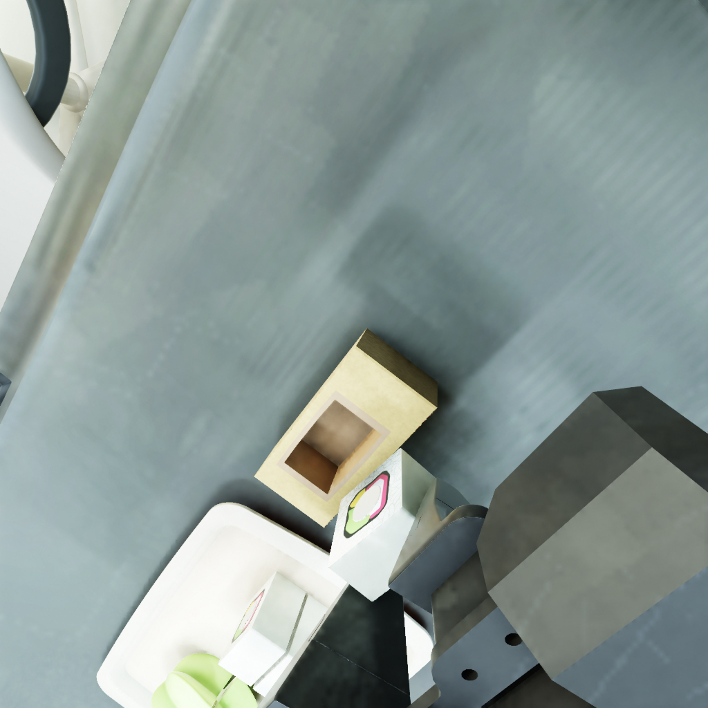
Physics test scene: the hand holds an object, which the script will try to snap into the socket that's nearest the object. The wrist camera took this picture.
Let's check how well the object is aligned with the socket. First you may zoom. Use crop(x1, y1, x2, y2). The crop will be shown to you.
crop(230, 320, 550, 640)
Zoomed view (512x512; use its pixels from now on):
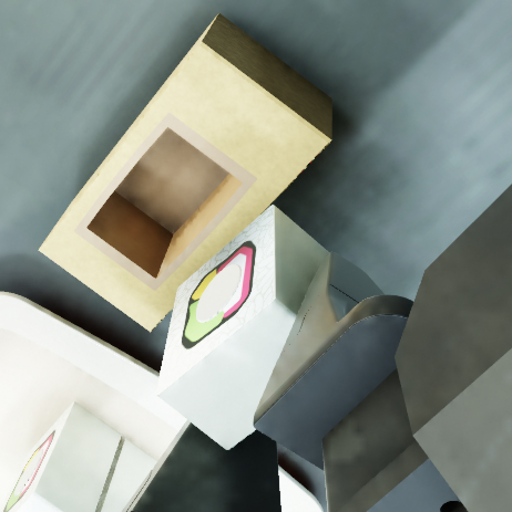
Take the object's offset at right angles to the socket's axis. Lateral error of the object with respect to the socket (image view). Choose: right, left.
Right
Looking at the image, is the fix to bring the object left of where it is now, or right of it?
The fix is to bring it left.
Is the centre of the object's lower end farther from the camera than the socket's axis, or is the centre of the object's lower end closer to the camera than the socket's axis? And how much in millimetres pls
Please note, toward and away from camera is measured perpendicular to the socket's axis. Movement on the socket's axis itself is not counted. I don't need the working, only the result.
Farther, 8 mm
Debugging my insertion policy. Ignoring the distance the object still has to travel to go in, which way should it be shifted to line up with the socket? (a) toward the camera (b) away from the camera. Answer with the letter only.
a
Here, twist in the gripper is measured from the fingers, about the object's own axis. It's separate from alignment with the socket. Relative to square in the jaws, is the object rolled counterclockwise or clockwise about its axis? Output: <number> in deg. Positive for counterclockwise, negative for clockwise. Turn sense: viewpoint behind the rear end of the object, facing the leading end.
-8
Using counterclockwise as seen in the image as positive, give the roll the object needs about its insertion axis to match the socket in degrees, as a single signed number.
6
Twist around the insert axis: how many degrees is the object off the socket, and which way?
6°, clockwise
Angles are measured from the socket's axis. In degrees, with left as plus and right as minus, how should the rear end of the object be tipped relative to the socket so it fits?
+5°
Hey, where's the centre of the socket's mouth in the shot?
(161, 206)
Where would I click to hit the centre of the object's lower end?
(253, 271)
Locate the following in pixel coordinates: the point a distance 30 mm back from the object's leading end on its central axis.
(250, 354)
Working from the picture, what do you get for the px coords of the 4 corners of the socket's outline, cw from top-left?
(166, 125), (244, 183), (157, 279), (84, 226)
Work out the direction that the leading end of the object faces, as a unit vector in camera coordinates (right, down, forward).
[0.10, -0.32, 0.94]
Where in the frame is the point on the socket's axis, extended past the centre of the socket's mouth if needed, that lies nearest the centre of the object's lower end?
(158, 213)
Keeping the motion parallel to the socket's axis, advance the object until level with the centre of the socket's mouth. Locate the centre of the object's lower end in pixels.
(254, 263)
